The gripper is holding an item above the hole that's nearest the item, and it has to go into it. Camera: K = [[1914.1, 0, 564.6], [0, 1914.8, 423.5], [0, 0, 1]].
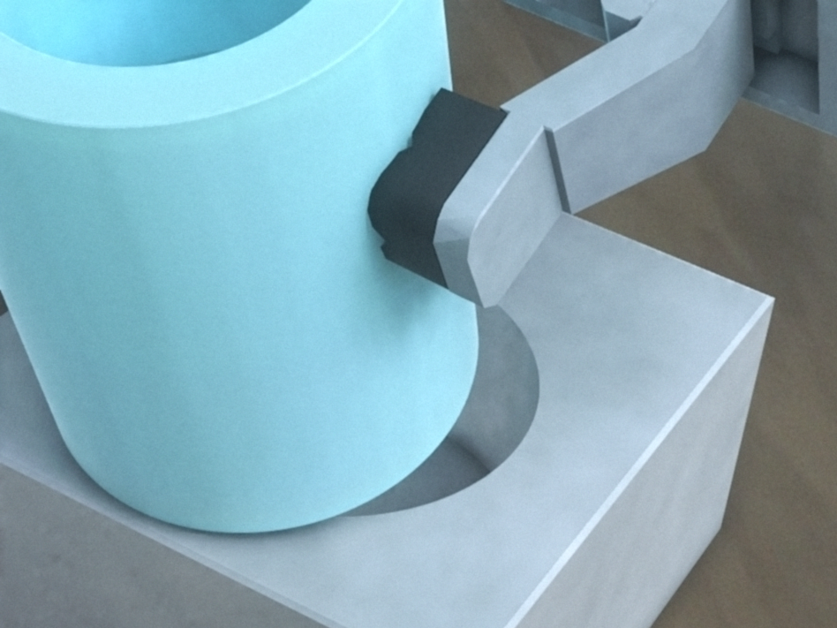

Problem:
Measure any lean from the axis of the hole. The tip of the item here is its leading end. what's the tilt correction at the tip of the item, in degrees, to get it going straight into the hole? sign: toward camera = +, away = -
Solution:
+12°

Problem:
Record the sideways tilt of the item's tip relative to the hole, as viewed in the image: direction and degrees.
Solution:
Right, 9°

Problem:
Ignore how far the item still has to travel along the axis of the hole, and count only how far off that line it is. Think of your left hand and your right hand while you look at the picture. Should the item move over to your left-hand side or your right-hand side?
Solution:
It should move over to the right-hand side.

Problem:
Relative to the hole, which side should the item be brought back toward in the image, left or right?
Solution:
Right

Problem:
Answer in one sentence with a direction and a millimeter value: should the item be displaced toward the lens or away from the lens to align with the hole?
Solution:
It should be displaced 6.6 mm away from the lens.
